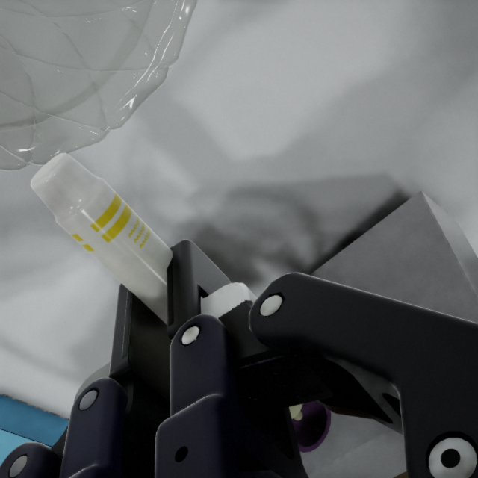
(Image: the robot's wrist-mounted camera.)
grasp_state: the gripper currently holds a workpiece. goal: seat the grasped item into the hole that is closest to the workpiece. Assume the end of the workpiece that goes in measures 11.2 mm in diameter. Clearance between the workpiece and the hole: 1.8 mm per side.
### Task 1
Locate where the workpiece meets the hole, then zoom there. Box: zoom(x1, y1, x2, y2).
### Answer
zoom(240, 368, 350, 478)
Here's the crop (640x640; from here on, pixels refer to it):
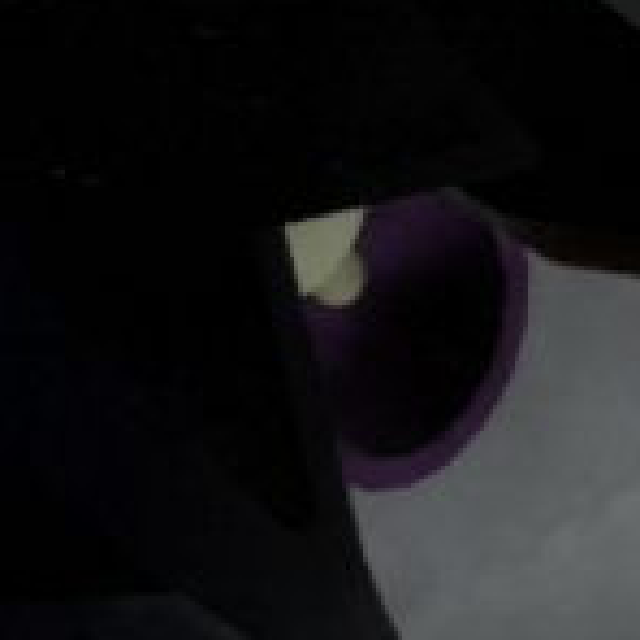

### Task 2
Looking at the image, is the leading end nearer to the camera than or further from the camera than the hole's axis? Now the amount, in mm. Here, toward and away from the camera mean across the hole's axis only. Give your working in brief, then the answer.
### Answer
Leading end at [351, 290], hole at [401, 320]
Gap along the axis ≈ 1.3 mm
Pushed straight in, it lands at [367, 297]
Its miss has a component of 39.8 px further from the camera
Scale that way ≈ 12.69 px/mm
Offset = 39.8 / 12.69 = 3.1 mm
So: 3.1 mm further

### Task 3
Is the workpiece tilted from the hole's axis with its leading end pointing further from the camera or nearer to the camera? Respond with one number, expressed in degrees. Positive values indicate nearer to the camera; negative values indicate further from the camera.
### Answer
-5
